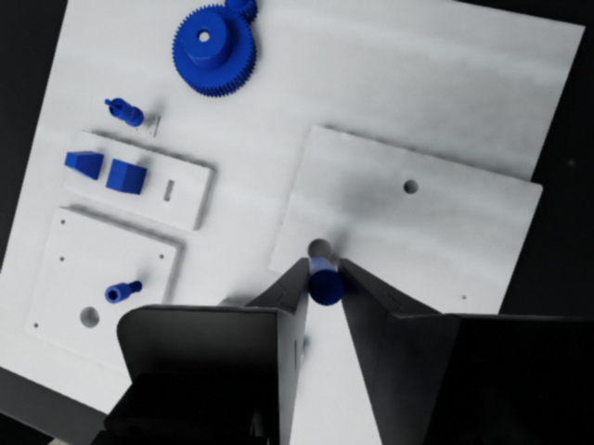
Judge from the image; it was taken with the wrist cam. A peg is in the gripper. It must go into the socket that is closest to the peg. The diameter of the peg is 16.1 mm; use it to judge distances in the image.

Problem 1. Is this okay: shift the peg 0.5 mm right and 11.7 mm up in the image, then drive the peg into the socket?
No. Tilt the peg's tail end 3° left and 4° down in the image, pivoting on its leading end. Then make that move, and push it straight in.
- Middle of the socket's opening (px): [320, 250]
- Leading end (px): [319, 268]
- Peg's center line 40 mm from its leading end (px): [324, 282]
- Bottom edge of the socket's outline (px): [319, 263]
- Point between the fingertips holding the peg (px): [320, 267]
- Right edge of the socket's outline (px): [332, 251]
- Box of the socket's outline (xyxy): [307, 238, 332, 263]
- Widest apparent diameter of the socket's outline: 25 px
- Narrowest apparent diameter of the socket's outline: 24 px
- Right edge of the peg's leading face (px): [331, 268]
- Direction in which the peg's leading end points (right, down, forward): [0.04, 0.05, 1.00]
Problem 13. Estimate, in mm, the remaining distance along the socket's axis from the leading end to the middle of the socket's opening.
Can't tell exactly from nearly end-on: about 0 to 5 mm. A look from the side would settle it.
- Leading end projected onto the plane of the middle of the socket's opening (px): [319, 267]
